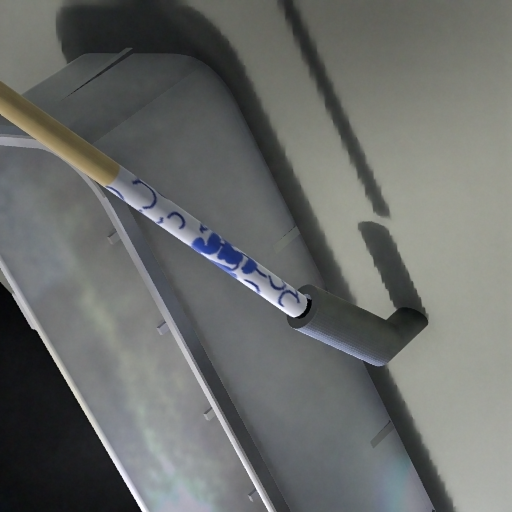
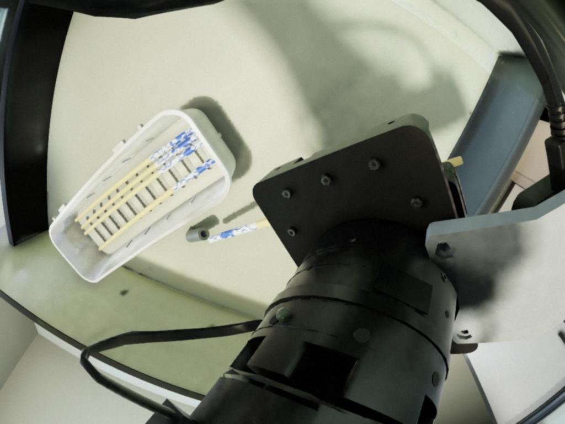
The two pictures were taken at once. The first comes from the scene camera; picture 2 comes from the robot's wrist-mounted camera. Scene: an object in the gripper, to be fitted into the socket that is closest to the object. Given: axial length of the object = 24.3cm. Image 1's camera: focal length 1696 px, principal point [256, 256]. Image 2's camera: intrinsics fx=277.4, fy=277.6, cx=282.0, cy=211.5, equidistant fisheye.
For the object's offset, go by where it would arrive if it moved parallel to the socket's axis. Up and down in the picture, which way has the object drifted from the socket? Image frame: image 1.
Down

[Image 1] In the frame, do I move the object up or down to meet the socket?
up

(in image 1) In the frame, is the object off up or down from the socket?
down

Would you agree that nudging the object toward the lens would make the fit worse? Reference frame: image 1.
Yes

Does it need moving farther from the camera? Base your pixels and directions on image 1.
Yes.

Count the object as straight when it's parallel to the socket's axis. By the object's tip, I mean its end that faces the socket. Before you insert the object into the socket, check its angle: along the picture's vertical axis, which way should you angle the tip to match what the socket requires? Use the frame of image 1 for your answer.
Up

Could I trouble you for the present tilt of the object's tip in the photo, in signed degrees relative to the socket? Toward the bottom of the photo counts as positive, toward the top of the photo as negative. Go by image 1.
+8°
